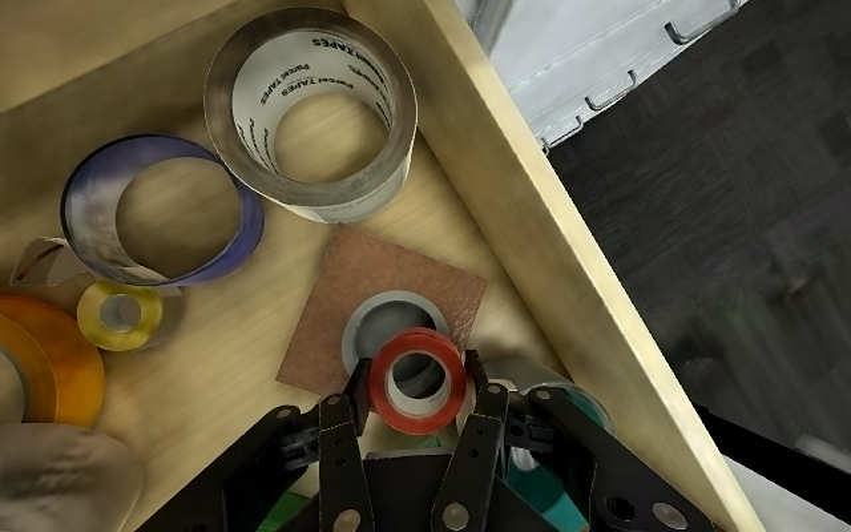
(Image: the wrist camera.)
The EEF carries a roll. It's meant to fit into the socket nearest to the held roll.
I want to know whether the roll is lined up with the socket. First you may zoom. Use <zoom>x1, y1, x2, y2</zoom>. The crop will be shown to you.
<zoom>310, 260, 570, 520</zoom>
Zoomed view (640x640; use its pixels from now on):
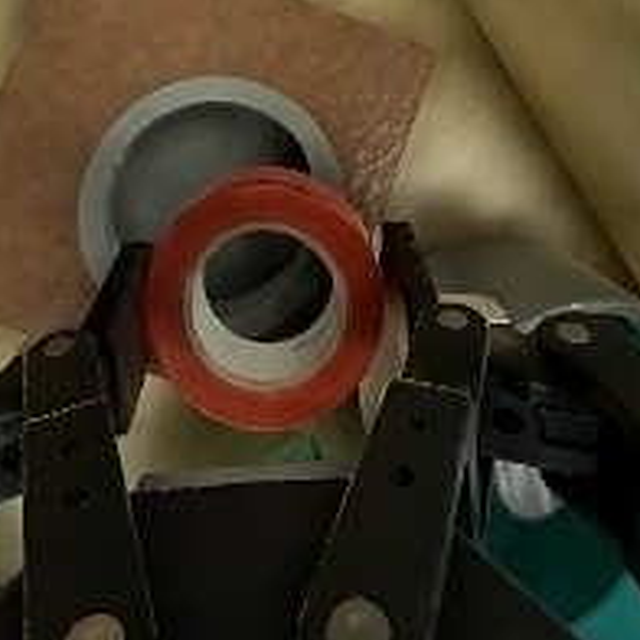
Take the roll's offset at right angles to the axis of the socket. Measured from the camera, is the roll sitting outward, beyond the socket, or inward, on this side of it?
Outward
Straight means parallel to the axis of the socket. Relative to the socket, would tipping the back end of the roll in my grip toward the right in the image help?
Yes
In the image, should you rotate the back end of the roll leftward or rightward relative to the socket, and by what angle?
Rightward, 7°
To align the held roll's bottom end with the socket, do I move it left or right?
Left
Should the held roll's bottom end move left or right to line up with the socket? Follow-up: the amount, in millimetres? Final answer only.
11 mm left
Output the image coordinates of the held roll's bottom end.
(267, 275)
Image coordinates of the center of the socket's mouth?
(213, 210)
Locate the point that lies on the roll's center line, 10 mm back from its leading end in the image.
(266, 290)
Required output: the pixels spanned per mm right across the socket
4.0
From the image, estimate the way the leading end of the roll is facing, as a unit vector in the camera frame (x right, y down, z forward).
[0.02, 0.05, 1.00]
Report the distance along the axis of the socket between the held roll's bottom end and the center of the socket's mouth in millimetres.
Unclear from nearly end-on: roughly 0 to 14 mm. A side view would help.
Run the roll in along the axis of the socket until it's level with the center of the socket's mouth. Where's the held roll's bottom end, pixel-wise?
(266, 269)
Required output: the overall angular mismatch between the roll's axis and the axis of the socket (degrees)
8
